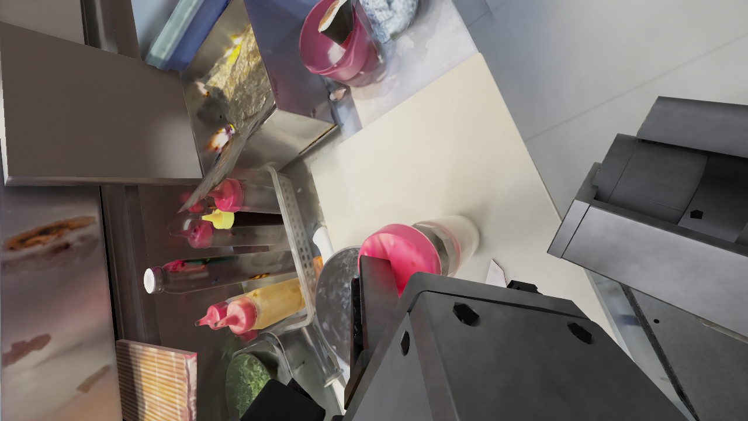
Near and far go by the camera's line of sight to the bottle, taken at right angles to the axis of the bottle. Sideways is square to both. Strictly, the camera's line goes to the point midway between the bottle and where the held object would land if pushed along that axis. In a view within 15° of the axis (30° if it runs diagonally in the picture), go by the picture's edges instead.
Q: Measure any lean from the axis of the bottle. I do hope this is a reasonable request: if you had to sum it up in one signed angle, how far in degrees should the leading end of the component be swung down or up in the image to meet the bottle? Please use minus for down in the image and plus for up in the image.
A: -10°
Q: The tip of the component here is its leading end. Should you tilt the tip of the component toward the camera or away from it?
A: away
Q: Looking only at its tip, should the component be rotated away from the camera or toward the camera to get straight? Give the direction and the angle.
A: Away from the camera, 9°
